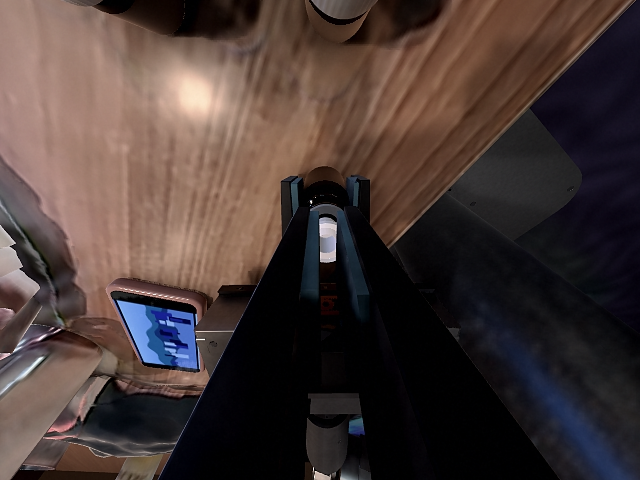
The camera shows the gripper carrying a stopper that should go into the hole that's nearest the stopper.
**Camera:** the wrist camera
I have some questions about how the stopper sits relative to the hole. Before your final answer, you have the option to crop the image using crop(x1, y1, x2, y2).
crop(270, 180, 370, 280)
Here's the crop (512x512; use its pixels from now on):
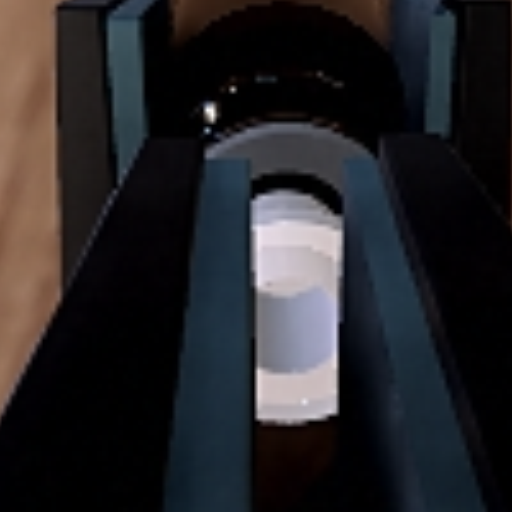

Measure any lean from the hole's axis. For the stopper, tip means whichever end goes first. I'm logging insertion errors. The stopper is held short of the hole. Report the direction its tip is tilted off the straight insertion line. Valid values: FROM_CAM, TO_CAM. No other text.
FROM_CAM

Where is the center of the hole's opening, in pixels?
[286, 233]

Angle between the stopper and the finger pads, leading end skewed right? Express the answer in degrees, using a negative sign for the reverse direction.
0

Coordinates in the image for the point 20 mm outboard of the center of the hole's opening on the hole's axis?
[293, 390]

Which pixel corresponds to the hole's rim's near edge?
[283, 174]

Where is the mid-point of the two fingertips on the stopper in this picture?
[292, 342]

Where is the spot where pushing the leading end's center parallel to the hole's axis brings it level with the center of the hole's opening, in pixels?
[282, 231]

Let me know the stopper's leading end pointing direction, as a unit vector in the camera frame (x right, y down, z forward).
[-0.01, -0.52, 0.85]

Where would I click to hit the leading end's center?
[282, 246]

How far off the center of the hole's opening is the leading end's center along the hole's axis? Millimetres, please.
2 mm

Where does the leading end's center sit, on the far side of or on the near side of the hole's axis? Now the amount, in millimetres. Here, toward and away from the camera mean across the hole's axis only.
0 mm

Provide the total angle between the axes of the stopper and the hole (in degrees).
4°
